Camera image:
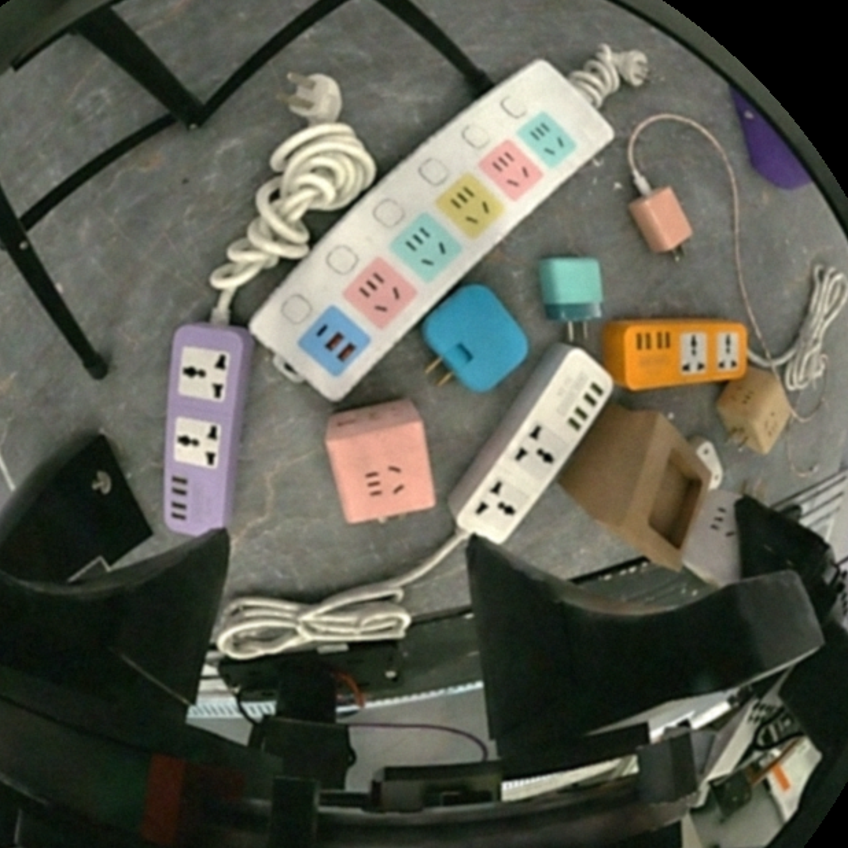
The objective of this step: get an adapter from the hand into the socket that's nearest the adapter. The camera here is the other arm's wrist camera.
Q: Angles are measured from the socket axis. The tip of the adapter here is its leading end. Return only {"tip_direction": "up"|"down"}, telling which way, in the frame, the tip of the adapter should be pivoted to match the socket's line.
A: {"tip_direction": "down"}
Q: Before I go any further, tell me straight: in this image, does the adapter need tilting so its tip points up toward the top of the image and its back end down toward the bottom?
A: No
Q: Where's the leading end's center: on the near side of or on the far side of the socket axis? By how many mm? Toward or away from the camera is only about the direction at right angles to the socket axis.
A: far side, 15.9 mm
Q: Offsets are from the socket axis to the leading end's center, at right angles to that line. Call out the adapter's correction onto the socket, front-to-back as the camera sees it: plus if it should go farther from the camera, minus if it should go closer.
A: -15.9 mm
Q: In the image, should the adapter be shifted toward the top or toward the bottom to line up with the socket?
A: Toward the top
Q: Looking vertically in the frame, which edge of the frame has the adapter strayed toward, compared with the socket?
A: The bottom edge
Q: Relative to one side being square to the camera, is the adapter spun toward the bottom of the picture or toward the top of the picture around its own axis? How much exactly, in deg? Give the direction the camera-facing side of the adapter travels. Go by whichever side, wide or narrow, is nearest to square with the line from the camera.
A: up, 11°
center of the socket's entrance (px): (677, 500)
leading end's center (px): (705, 534)
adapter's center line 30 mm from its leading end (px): (735, 546)
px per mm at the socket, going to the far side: 0.6
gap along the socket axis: 24.2 mm
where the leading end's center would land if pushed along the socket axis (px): (682, 528)
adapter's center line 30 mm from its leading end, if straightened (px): (736, 543)
